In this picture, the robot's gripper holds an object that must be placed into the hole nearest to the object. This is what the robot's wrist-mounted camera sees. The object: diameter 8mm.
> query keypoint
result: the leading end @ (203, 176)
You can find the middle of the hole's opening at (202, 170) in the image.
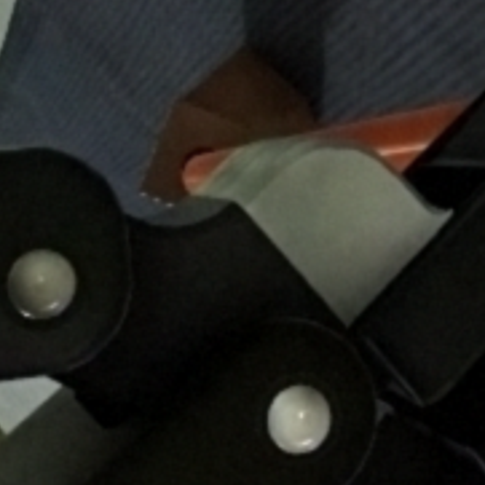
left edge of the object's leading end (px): (182, 176)
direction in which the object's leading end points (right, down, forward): [-0.30, 0.16, 0.94]
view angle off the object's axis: 19°
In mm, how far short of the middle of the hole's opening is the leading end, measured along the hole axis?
Can't tell exactly from nearly end-on: probably 18 to 43 mm. A side view would help.
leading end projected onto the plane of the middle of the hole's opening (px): (202, 171)
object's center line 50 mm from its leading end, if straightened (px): (204, 190)
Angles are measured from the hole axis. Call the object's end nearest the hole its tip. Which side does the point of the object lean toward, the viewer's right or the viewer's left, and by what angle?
The viewer's left, 18°
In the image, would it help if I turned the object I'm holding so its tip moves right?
Yes
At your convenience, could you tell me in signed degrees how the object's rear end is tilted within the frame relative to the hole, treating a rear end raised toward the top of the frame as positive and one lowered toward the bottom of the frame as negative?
+5°
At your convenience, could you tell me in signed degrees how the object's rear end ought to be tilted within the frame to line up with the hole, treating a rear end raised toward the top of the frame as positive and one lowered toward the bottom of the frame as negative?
-5°
